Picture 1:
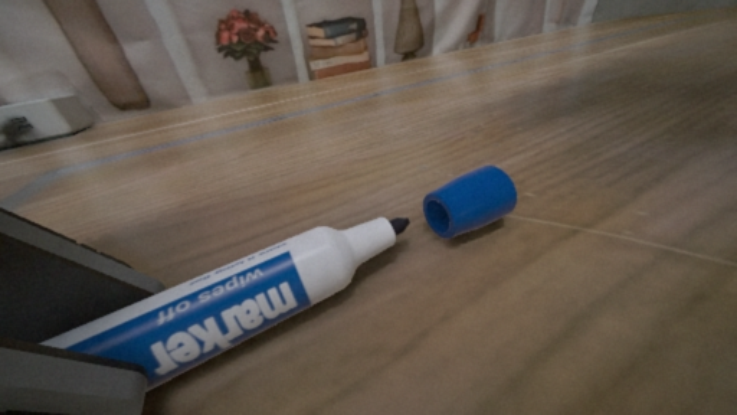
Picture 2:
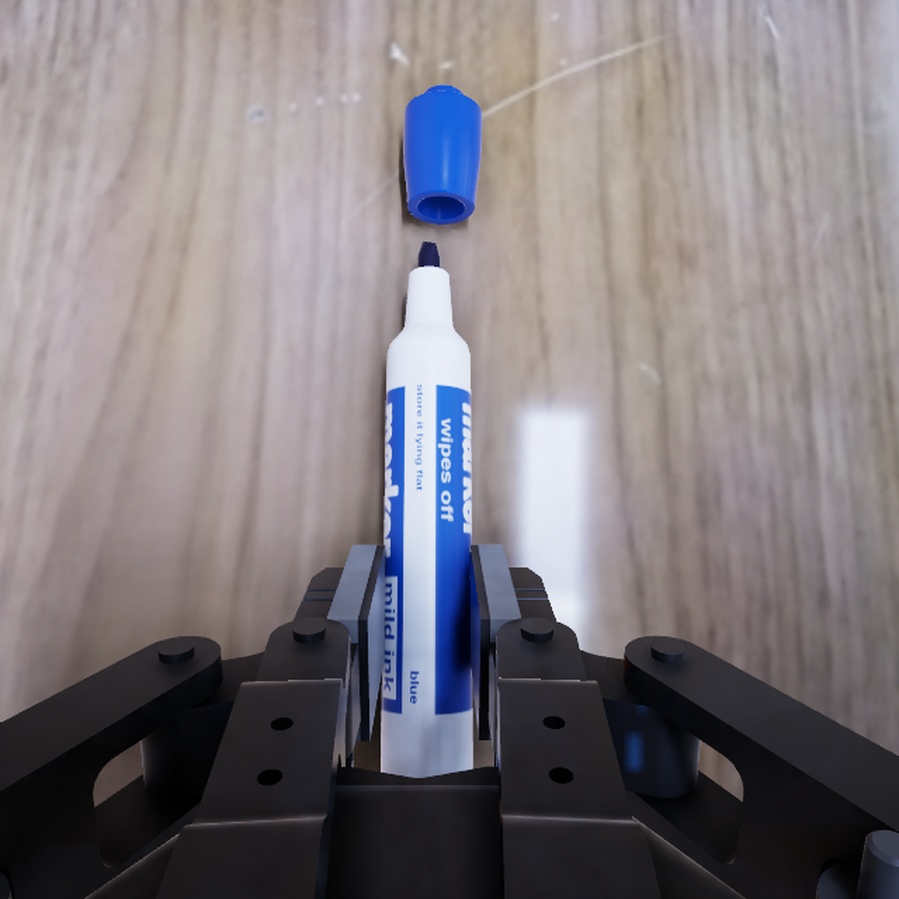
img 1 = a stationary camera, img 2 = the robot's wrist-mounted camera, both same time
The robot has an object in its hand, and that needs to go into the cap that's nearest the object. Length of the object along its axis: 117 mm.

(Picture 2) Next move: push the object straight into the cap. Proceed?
No. Shift the object 3.0 mm right. Then slide it straight in.
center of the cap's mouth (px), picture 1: x=437, y=216
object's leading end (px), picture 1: x=411, y=220
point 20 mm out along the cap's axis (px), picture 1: x=381, y=241
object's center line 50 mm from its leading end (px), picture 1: x=245, y=297
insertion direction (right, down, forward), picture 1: [0.88, -0.35, 0.31]
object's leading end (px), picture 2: x=426, y=238
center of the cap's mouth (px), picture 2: x=441, y=208
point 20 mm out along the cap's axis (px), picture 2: x=439, y=292
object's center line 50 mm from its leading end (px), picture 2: x=425, y=458
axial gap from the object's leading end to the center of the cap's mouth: 7.5 mm
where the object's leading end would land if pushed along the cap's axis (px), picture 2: x=427, y=208
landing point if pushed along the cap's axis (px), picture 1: x=431, y=211
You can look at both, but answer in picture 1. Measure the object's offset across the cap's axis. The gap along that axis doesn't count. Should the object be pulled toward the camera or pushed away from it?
pulled
